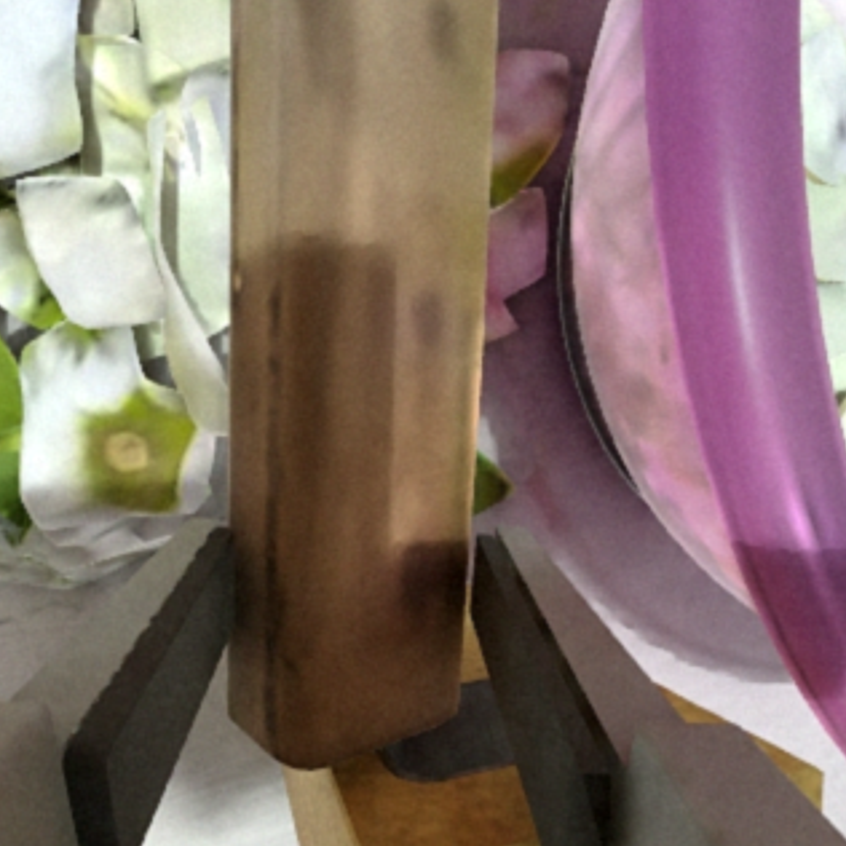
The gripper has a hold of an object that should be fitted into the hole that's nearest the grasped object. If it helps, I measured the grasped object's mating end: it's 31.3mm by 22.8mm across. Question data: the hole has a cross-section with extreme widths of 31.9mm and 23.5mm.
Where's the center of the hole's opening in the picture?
[483, 718]
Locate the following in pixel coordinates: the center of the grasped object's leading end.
[343, 717]
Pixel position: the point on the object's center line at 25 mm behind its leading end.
[348, 552]
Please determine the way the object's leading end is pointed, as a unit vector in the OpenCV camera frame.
[-0.03, 0.99, 0.16]
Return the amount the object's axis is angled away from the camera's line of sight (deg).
63°
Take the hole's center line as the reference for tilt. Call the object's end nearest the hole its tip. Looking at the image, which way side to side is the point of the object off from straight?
Left
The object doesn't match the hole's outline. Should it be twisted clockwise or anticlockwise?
clockwise
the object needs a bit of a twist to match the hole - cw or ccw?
cw
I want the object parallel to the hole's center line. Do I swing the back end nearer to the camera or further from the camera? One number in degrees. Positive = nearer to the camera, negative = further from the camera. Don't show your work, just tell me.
0
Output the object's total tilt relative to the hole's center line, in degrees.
7°
